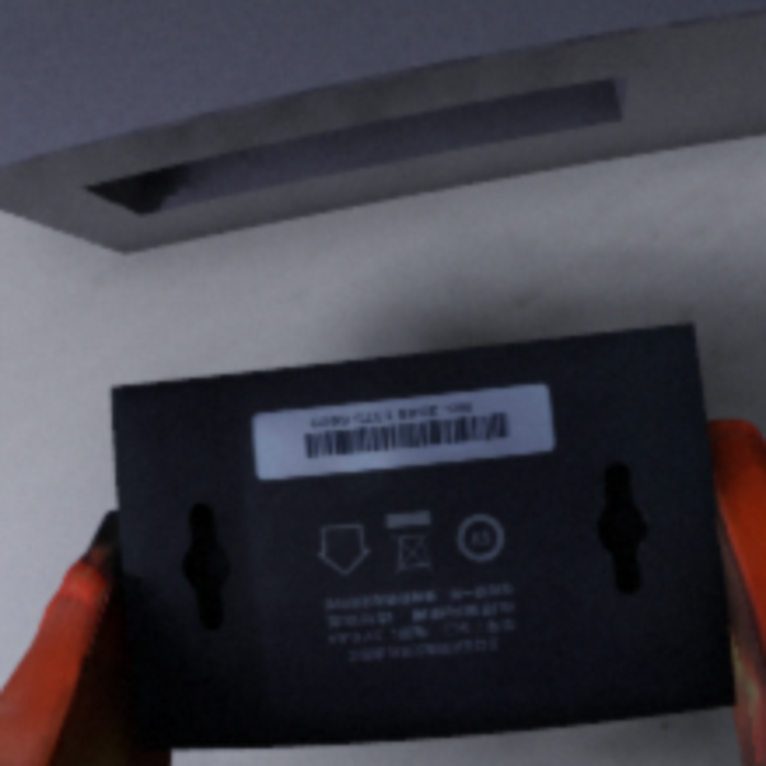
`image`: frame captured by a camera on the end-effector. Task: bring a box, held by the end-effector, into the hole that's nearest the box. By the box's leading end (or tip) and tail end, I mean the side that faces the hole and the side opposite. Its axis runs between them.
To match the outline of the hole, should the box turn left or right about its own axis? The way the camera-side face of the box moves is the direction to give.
Left
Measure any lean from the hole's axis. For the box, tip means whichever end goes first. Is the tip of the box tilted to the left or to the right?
The tip is tilted to the right.
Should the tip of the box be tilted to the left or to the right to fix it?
The tip should be tilted to the left.
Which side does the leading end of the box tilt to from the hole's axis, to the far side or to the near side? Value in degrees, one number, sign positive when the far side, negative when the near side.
5
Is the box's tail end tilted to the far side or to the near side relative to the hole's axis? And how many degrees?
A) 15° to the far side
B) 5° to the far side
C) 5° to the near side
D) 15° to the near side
C
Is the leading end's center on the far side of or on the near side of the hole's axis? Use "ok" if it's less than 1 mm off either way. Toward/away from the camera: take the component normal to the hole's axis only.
Near side
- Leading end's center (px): [402, 367]
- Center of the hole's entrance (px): [358, 148]
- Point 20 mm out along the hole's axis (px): [377, 275]
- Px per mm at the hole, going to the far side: 1.8
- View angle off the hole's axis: 74°
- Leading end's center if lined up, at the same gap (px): [392, 370]
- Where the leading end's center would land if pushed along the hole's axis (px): [367, 142]
